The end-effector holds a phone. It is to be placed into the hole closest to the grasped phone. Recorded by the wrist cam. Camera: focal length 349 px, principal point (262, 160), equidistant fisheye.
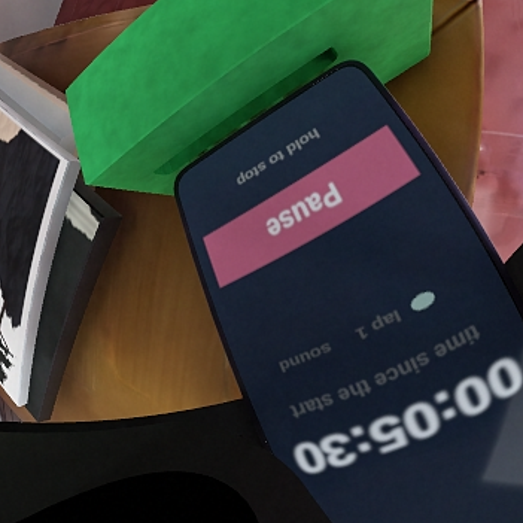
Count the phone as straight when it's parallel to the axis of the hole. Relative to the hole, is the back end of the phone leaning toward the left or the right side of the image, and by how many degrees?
Toward the left side, 1.8 degrees
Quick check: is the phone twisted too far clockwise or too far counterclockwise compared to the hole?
clockwise
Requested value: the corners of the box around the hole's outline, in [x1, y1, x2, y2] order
[153, 47, 337, 175]
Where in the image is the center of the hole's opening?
(240, 116)
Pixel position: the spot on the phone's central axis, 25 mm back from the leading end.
(291, 181)
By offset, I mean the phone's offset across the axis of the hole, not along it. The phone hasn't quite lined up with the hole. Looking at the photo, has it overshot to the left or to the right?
It has overshot to the right.
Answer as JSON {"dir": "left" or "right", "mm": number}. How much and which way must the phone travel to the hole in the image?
{"dir": "left", "mm": 5.5}
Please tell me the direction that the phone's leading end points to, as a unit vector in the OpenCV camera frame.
[-0.36, -0.78, 0.51]
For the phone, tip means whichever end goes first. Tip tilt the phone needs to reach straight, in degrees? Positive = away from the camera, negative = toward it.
-11.5°
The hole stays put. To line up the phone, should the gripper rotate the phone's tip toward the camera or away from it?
Rotate the tip 11.5° toward the camera.
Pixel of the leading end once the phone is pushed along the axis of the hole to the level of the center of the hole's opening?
(254, 108)
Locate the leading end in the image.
(261, 121)
